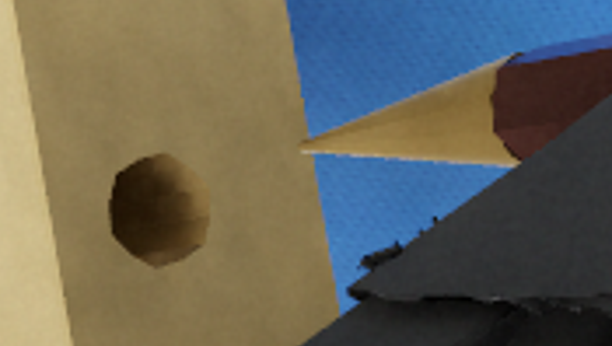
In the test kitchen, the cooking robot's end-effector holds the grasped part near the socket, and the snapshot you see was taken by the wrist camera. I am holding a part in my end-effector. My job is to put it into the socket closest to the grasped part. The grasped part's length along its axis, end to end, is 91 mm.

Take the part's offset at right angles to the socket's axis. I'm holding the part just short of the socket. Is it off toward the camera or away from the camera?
It's off toward the camera.
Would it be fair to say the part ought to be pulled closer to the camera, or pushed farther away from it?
pushed
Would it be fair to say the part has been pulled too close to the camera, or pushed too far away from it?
pulled
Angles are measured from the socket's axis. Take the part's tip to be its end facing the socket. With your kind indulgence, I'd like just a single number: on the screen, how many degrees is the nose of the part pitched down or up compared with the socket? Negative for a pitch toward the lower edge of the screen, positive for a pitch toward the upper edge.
+2°
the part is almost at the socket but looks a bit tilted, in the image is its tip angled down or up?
its tip is angled up.
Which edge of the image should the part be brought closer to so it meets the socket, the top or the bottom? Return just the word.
bottom
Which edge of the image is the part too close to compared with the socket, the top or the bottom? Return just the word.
top
